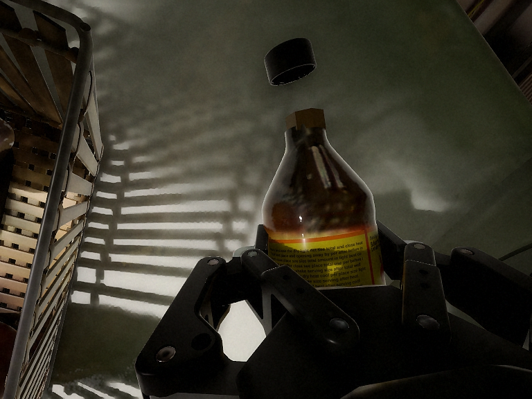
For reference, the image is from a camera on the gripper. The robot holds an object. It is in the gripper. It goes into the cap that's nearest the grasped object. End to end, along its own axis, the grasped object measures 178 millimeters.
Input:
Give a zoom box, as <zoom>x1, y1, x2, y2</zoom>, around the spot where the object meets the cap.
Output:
<zoom>210, 0, 470, 260</zoom>
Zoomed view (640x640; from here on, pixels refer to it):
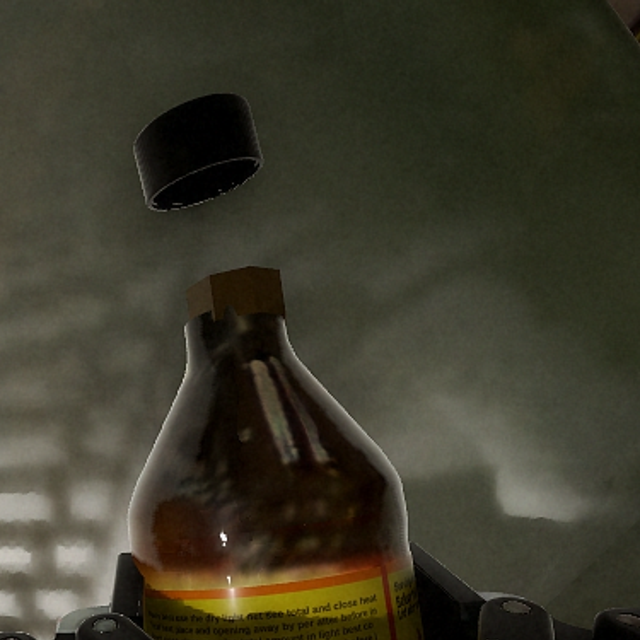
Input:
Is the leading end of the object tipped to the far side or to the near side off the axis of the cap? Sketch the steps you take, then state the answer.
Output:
If it were straight, the object would be seen about 83° from end-on
It's seen about 71° from end-on
Its tail end leans 83 - 71 = 12° to the near side, so its leading end points to the far side
Answer: far side
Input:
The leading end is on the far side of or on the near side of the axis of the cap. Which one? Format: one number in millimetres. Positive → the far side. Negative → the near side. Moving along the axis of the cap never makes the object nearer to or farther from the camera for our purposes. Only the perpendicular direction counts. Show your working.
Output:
Leading end at (233, 285), cap at (204, 185)
Gap along the axis ≈ 25.9 mm
Pushed straight in, it lands at (207, 184)
Its miss has a component of 0.4 px to the far side
Scale that way ≈ 1.13 px/mm
Offset = 0.4 / 1.13 = 0.4 mm
Answer: 0.4
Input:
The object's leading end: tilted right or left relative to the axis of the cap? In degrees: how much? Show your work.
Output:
Leading end at (233, 285)
50 mm back along its center line: (260, 473)
If it were straight, that would be at (279, 466)
The difference has a component of 20.0 px left
At about 3.82 px/mm, that's 20.0 / 3.82 = 5.2 mm
Its tail end leans asin(5.2 / 50) = 6° that way, so its leading end points right
Answer: right, 6 deg
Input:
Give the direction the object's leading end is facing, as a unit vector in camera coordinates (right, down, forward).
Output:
[-0.14, -0.99, 0.03]
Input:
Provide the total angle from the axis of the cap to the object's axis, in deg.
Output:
14 deg
